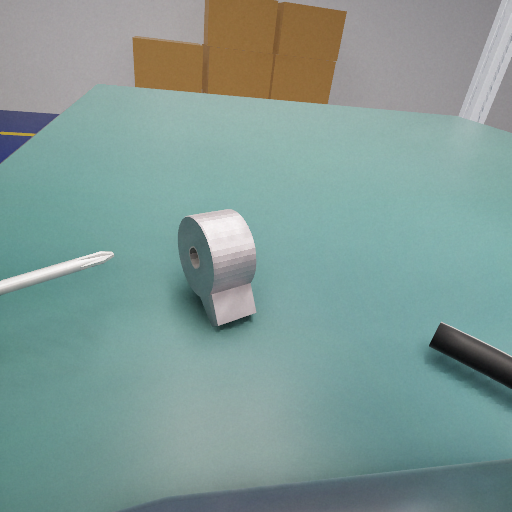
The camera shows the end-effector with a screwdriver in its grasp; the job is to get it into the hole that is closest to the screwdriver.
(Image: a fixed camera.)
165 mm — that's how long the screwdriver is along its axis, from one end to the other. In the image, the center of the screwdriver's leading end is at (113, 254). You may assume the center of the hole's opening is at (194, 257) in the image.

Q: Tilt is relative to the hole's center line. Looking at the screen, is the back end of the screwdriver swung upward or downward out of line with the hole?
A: downward
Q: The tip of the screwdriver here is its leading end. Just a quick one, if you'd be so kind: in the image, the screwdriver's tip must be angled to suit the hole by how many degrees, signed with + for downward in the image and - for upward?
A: +6°
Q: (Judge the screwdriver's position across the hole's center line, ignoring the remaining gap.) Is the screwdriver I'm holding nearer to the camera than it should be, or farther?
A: It's nearer than it should be.
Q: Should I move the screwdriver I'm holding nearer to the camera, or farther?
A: I should move it farther.
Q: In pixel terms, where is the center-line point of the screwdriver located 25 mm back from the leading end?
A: (30, 279)
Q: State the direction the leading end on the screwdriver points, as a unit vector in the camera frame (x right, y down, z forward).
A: [0.83, -0.31, 0.46]
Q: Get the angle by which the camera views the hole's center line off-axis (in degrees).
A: 68 degrees
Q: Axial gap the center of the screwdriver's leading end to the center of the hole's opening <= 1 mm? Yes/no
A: no
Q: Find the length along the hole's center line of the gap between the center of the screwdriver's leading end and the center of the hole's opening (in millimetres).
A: 30.4 mm
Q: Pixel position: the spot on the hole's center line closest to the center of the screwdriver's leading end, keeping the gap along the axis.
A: (114, 275)
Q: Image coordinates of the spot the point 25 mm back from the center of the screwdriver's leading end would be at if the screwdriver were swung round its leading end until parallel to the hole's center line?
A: (27, 271)
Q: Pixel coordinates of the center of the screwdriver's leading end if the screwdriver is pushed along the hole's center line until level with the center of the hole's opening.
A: (196, 237)
